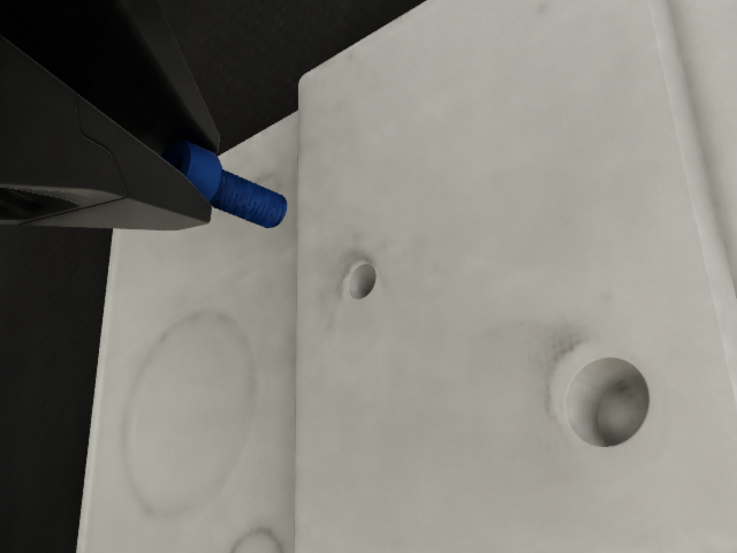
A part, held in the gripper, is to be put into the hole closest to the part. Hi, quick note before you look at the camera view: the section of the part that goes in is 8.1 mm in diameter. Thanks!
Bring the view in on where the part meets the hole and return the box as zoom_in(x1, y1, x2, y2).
zoom_in(150, 100, 470, 420)
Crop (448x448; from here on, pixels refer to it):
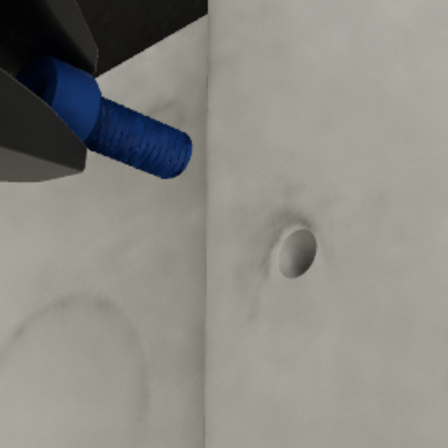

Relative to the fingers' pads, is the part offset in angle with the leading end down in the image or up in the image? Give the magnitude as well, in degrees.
1° up

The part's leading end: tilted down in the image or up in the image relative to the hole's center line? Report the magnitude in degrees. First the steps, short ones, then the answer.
Leading end at [174, 156]
20 mm back along its center line: [74, 114]
If it were straight, that would be at [76, 106]
The difference has a component of 8.6 px down in the image
At about 6.78 px/mm, that's 8.6 / 6.78 = 1.3 mm
Its back end leans asin(1.3 / 20) = 4° that way, so its leading end points up in the image
Final answer: 4° up

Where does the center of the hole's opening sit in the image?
[296, 253]

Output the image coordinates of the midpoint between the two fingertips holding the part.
[73, 124]

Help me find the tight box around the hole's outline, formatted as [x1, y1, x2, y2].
[277, 229, 315, 277]

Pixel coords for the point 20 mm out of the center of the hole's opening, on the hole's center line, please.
[217, 215]

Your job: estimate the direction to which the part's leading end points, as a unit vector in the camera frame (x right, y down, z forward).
[0.66, 0.26, 0.70]

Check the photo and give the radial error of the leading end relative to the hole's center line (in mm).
5.6
